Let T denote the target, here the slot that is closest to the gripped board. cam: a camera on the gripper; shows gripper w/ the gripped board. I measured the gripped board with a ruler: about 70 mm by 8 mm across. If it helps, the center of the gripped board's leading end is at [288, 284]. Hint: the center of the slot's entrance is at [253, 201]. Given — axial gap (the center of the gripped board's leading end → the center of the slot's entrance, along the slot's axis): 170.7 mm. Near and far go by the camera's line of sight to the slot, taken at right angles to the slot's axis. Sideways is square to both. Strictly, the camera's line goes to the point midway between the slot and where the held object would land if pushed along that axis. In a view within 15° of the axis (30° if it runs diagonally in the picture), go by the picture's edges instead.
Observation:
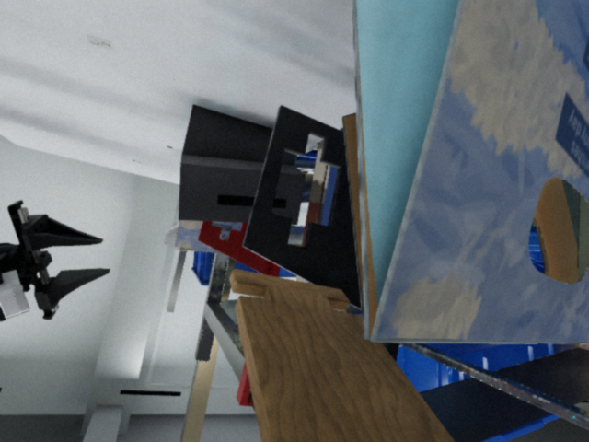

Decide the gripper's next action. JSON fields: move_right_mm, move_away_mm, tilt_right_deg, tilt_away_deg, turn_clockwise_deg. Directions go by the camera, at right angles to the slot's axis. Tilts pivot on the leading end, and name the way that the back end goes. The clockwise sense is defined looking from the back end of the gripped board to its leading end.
{"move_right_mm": 4.0, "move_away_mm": 9.2, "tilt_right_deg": 0, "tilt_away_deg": 0, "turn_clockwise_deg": -12}
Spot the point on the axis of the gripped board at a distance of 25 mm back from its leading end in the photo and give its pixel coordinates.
[301, 310]
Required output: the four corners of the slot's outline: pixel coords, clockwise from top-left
[218, 194], [286, 199], [285, 208], [217, 204]
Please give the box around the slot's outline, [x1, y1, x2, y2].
[217, 194, 286, 208]
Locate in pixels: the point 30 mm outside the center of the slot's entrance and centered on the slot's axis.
[258, 211]
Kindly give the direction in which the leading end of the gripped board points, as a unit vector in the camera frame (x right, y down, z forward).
[-0.28, -0.36, 0.89]
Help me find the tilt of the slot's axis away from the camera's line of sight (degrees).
21
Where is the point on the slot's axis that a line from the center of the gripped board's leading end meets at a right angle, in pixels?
[300, 292]
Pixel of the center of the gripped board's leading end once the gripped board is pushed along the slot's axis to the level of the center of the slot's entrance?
[245, 196]
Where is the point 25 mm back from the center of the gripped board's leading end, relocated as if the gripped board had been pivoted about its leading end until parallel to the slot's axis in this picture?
[301, 310]
